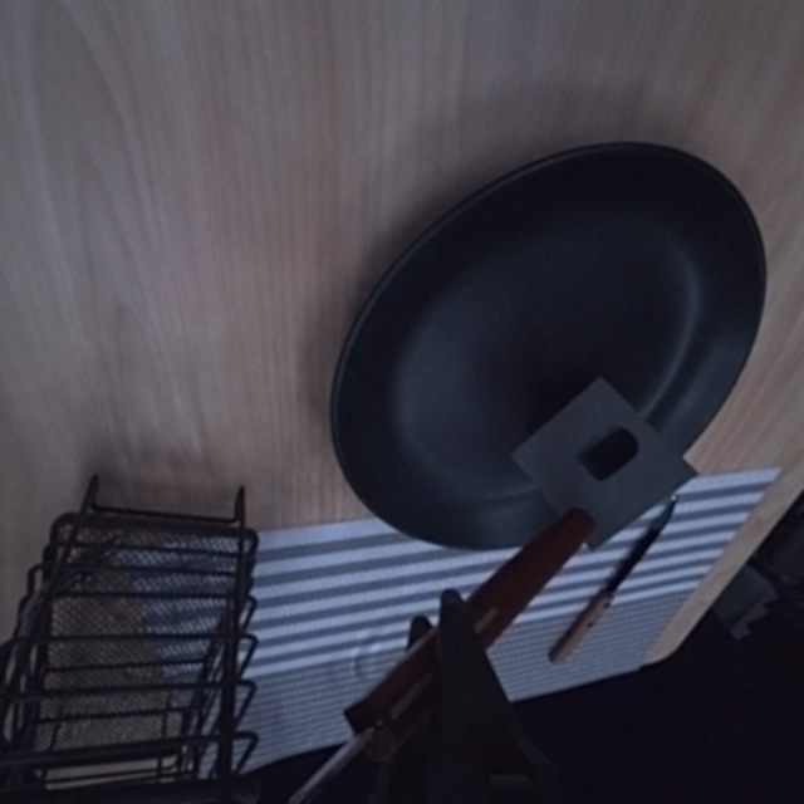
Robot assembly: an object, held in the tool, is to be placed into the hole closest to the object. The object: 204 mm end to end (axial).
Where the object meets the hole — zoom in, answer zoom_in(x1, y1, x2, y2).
zoom_in(420, 320, 740, 640)
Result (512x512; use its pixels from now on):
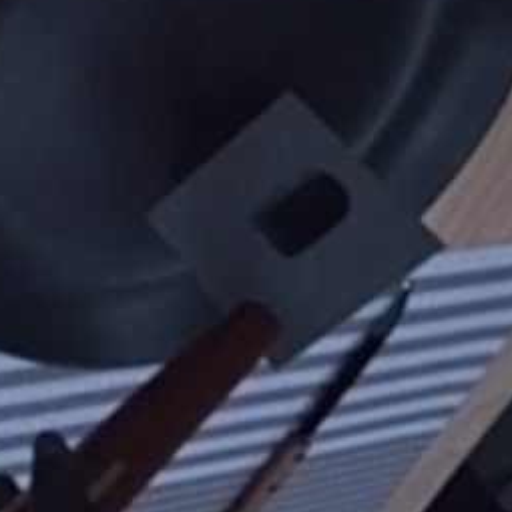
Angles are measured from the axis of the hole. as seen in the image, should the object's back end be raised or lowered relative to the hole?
it should be raised.
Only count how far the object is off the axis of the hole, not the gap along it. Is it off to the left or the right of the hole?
left
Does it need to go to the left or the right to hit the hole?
right
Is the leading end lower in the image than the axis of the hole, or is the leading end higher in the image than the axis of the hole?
Lower
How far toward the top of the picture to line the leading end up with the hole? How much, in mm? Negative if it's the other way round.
25
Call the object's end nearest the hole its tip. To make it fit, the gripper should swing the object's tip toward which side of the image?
Left
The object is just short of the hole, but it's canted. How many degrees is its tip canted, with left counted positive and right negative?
-15°
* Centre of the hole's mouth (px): (301, 210)
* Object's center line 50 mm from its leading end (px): (124, 450)
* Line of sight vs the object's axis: 35°
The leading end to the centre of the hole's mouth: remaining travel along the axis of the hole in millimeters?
Unclear when looking along the axis: about 1 to 20 mm. A side view would settle it.
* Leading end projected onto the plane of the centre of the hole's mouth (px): (253, 322)
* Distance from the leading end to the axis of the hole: 27 mm
